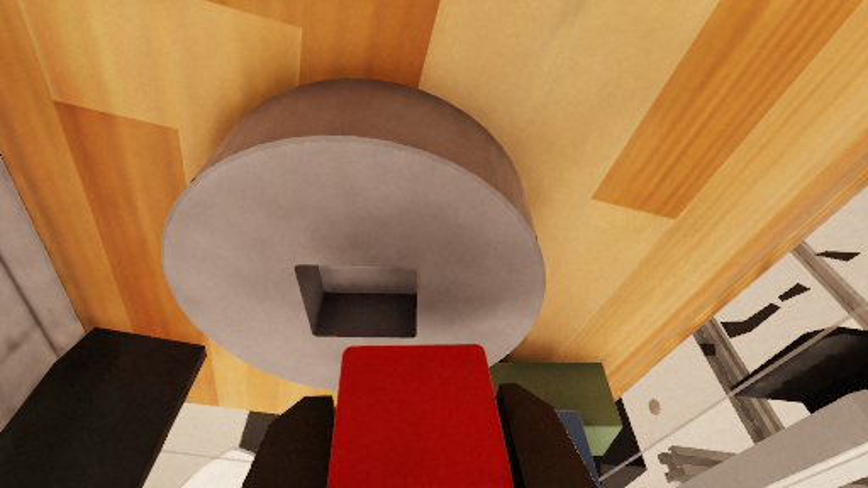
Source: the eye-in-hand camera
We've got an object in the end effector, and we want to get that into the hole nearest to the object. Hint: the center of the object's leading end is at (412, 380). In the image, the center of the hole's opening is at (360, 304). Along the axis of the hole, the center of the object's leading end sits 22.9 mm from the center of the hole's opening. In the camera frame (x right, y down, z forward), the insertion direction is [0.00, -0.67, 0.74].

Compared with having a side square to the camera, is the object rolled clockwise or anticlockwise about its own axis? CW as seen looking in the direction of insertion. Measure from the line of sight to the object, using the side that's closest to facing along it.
clockwise
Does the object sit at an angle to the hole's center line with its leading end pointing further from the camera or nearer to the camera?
further
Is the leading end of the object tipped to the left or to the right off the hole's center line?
left
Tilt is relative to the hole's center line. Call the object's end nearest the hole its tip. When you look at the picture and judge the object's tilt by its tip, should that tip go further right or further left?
The tip should go further right.
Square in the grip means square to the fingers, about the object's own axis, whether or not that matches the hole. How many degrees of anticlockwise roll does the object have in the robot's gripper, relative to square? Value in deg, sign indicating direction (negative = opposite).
-2
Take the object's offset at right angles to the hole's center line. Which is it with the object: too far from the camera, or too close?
Too close to the camera, 2 mm.
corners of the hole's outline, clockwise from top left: (293, 264), (417, 267), (416, 338), (312, 336)
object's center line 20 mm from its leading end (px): (415, 472)
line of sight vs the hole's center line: 51°
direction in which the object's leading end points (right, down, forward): [-0.07, -0.65, 0.76]
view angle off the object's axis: 59°
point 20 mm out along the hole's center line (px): (349, 370)
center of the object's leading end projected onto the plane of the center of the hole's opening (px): (415, 303)
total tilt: 4°
